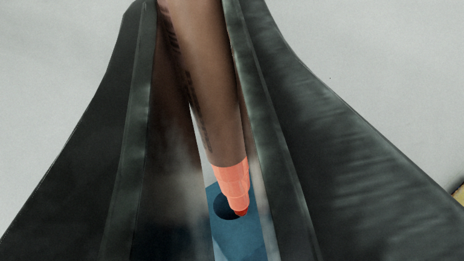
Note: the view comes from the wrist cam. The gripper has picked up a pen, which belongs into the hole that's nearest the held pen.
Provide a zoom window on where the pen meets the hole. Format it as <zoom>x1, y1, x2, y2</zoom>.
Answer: <zoom>150, 61, 350, 261</zoom>
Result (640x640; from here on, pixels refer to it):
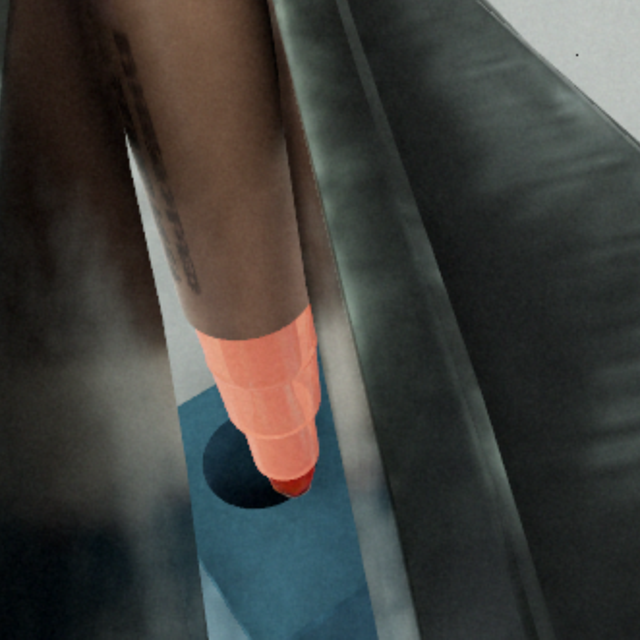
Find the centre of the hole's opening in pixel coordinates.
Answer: (259, 457)
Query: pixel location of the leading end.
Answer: (297, 490)
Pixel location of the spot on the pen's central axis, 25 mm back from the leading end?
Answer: (252, 305)
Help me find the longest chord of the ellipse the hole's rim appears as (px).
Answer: 117 px
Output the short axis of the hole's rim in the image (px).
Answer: 98 px
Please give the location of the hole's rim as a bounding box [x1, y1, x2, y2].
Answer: [202, 408, 317, 509]
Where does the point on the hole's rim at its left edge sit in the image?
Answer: (203, 472)
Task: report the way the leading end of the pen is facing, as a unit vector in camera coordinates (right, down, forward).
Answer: [0.16, 0.75, 0.64]
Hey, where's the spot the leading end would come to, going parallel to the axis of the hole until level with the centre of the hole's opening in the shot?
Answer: (301, 507)
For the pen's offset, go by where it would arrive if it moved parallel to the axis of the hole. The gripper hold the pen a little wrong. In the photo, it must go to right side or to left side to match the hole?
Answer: Left side
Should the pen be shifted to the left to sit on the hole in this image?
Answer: Yes
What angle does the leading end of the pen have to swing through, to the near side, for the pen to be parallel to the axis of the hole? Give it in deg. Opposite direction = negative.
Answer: -5
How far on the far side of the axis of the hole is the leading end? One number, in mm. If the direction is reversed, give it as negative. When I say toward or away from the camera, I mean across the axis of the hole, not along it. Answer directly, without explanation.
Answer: -7
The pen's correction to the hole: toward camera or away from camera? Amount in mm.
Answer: Away from camera, 7 mm.
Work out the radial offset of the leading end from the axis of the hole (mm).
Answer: 7 mm
